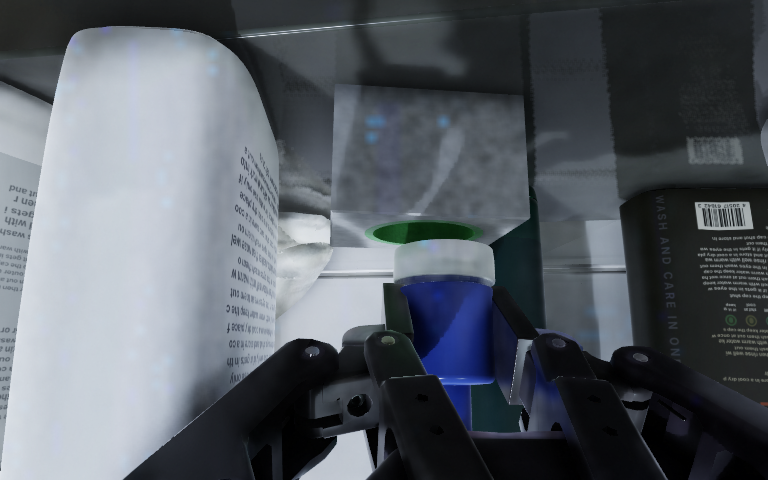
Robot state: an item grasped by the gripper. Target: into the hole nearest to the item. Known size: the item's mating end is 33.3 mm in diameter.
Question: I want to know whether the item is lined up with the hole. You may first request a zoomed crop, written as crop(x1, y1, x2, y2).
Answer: crop(310, 150, 600, 440)
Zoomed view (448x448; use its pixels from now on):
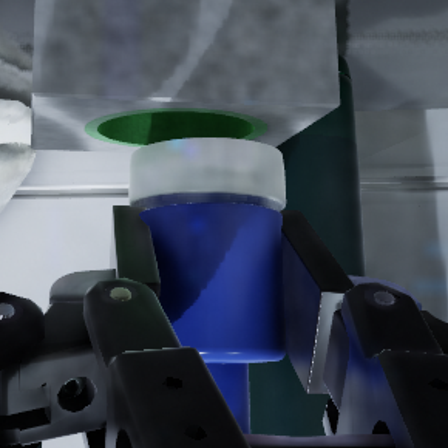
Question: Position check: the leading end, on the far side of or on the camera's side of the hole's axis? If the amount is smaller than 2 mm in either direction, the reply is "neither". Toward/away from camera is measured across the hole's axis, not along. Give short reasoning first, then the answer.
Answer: Leading end at [205, 158], hole at [175, 130]
Gap along the axis ≈ 6.5 mm
Pushed straight in, it lands at [205, 129]
Its miss has a component of 0.7 px towards the camera
Scale that way ≈ 1.02 px/mm
Offset = 0.7 / 1.02 = 0.7 mm
So: neither
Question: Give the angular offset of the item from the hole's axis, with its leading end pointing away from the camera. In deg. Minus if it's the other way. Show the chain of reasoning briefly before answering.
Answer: If it were straight, the item would be seen about 79° from end-on
It's seen about 75° from end-on
Its tail end leans 79 - 75 = 4° towards the camera, so its leading end points away from the camera
So: 4
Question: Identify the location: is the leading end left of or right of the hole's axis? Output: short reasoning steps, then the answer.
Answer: Leading end at [205, 158], hole at [175, 130]
Gap along the axis ≈ 6.5 mm
Pushed straight in, it lands at [205, 129]
Its miss has a component of 29.9 px right
Scale that way ≈ 4.57 px/mm
Offset = 29.9 / 4.57 = 6.5 mm
So: Right
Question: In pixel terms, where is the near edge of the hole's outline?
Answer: [173, 111]
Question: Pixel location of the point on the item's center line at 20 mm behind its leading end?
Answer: [207, 250]
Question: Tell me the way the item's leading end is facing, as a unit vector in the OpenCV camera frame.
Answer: [0.01, -0.96, 0.28]
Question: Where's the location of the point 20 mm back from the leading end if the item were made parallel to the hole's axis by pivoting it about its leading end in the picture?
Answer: [207, 251]
